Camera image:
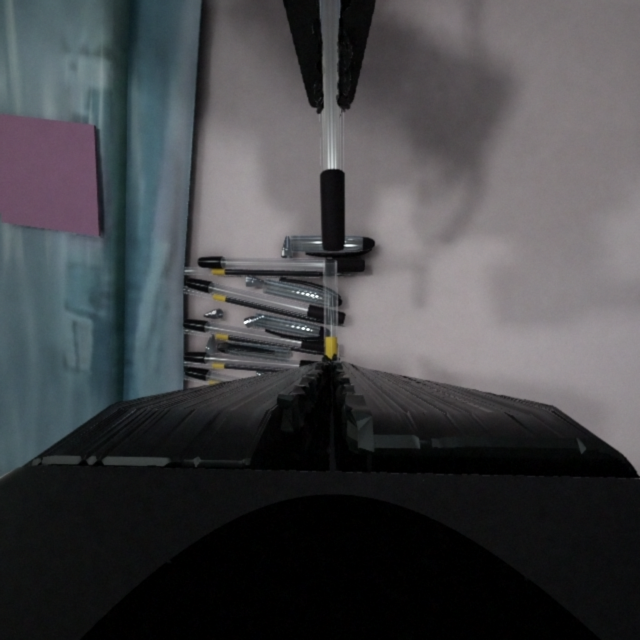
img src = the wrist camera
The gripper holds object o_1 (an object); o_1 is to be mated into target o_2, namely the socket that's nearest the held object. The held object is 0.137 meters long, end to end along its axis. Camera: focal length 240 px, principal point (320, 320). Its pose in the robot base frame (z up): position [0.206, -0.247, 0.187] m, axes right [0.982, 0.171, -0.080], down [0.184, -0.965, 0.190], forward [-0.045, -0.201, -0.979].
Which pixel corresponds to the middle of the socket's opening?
(333, 250)
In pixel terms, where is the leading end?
(330, 261)
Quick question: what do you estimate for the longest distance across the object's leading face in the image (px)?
14 px
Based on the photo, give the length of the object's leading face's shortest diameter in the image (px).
4 px
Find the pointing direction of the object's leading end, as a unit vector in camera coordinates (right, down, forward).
[-0.01, -1.00, 0.07]
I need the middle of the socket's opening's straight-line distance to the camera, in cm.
10.2 cm
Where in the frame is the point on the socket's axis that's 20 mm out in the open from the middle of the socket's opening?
(334, 299)
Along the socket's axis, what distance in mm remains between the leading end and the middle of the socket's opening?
4.5 mm
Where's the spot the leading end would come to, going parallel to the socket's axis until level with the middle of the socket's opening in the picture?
(329, 250)
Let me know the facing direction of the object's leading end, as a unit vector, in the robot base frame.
[-0.20, 0.94, -0.26]
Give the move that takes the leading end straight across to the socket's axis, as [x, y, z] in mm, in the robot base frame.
[1.5, 0.3, 0.1]
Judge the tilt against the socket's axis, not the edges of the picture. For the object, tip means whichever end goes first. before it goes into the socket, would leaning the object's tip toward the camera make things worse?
no
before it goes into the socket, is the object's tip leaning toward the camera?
no
